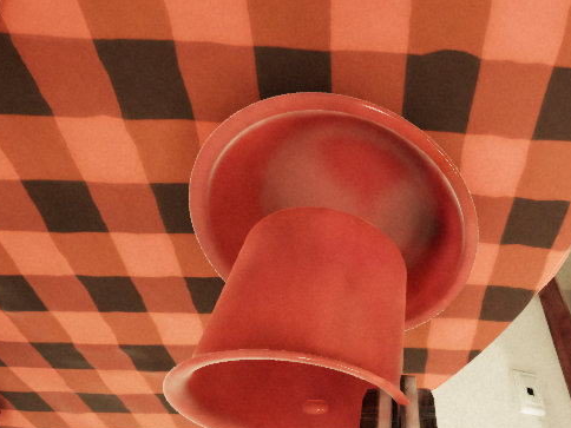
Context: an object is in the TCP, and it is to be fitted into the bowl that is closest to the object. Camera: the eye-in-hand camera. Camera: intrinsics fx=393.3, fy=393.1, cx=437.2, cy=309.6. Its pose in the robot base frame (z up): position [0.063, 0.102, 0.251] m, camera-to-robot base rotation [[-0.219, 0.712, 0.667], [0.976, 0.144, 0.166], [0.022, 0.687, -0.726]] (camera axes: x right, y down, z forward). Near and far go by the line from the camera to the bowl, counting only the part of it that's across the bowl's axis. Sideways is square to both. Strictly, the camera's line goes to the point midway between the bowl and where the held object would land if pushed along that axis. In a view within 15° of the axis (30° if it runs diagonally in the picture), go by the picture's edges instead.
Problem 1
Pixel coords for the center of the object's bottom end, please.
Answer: [329, 265]
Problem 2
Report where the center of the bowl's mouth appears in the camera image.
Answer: [340, 246]
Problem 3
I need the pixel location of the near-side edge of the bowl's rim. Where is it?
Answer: [377, 119]
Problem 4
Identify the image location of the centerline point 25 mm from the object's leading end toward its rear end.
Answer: [320, 304]
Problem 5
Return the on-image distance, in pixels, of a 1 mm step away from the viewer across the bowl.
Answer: 1.4
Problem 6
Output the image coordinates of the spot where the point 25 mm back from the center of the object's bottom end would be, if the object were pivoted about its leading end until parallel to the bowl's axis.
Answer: [319, 298]
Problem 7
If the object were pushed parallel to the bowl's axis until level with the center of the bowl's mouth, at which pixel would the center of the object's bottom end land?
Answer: [338, 233]
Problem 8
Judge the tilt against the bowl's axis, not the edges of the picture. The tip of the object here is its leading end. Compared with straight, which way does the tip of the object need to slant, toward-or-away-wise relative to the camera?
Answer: Away from the camera
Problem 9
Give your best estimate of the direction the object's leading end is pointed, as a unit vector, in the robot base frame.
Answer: [-0.17, -0.01, -0.99]
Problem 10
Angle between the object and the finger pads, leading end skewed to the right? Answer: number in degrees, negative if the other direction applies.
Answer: 3
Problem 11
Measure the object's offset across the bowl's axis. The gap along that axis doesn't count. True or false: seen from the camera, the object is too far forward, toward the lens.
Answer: True
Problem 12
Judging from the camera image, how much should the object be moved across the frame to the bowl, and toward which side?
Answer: 2.7 mm toward the right
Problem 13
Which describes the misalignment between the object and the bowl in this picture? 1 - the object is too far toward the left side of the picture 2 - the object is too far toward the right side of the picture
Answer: 1
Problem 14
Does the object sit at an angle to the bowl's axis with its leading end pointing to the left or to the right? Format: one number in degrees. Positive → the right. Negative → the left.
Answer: -2
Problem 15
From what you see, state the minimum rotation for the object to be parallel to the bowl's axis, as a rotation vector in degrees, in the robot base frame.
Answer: [1, -10, 0]
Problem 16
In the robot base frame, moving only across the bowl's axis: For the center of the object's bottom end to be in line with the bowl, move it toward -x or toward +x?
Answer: +x
